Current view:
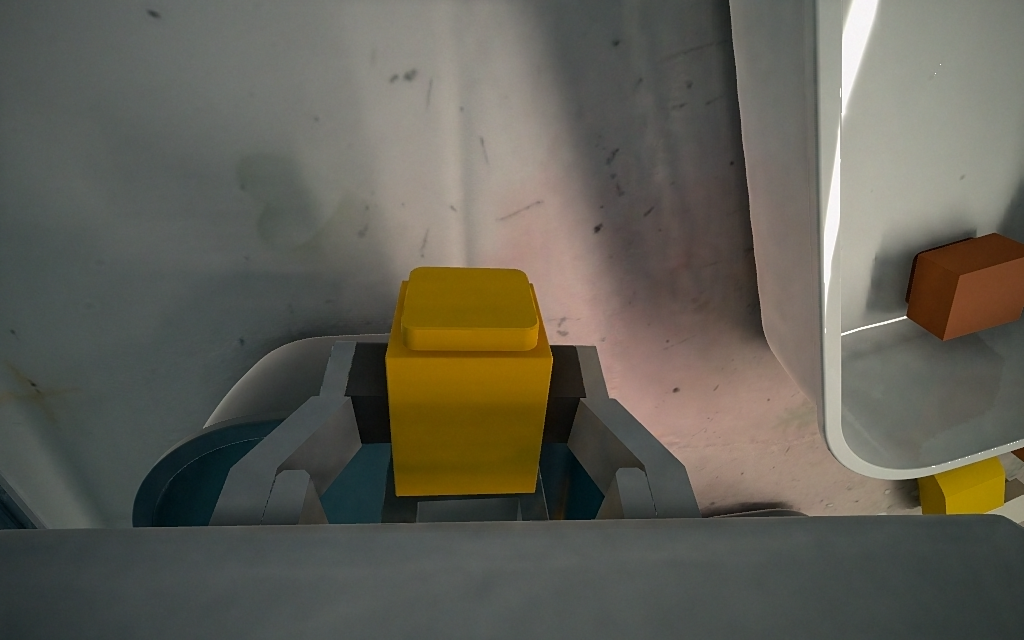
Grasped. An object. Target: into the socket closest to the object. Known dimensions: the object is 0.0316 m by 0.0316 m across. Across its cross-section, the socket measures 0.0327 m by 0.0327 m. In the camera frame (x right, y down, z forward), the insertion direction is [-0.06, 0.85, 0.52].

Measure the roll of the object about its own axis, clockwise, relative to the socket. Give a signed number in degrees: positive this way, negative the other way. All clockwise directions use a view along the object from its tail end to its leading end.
1

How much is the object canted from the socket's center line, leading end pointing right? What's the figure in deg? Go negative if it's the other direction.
-1

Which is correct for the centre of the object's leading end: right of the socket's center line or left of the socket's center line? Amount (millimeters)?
1.8 mm left

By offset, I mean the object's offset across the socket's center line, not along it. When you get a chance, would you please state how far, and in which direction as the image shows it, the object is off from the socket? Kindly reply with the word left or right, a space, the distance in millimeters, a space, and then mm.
left 1.8 mm

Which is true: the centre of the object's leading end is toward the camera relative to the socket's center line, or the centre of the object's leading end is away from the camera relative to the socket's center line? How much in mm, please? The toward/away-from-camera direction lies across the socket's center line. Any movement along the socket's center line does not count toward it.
0.4 mm away

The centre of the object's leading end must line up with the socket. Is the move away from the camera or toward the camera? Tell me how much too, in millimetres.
0.4 mm toward

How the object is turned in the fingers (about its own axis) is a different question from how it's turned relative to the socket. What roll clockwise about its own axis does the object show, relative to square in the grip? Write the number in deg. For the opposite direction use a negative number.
-1
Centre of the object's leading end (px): (465, 443)
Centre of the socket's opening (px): (470, 545)
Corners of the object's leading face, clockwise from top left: (407, 402), (521, 402), (535, 493), (395, 496)
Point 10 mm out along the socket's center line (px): (470, 523)
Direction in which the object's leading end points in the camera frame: [-0.07, 0.85, 0.52]
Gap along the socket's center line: 41.1 mm
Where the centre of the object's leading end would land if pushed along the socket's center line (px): (464, 544)
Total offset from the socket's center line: 1.8 mm
